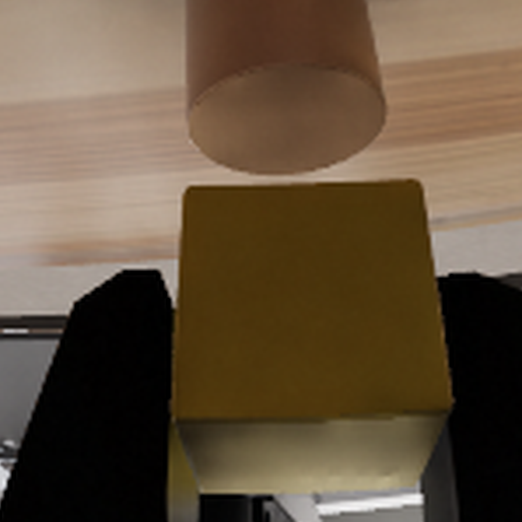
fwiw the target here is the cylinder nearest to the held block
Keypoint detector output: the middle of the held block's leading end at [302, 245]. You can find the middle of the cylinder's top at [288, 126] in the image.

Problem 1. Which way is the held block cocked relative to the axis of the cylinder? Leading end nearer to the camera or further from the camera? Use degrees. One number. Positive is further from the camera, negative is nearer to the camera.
+6
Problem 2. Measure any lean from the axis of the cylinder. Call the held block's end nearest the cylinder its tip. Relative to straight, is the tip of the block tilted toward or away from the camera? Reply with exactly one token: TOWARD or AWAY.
AWAY
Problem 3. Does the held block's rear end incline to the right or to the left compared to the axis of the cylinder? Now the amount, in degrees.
left, 3°
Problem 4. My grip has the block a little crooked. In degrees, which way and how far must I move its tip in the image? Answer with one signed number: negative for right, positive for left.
3°
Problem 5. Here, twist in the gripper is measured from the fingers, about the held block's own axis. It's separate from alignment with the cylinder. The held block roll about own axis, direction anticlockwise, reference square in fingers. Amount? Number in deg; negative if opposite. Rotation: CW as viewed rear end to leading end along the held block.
-1
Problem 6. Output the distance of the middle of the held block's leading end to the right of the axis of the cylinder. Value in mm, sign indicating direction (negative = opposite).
+0.2
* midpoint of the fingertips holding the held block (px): [304, 316]
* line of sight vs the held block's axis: 59°
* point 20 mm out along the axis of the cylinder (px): [302, 257]
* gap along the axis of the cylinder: 18.3 mm
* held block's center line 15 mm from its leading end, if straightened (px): [314, 356]
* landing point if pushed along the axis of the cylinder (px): [289, 126]
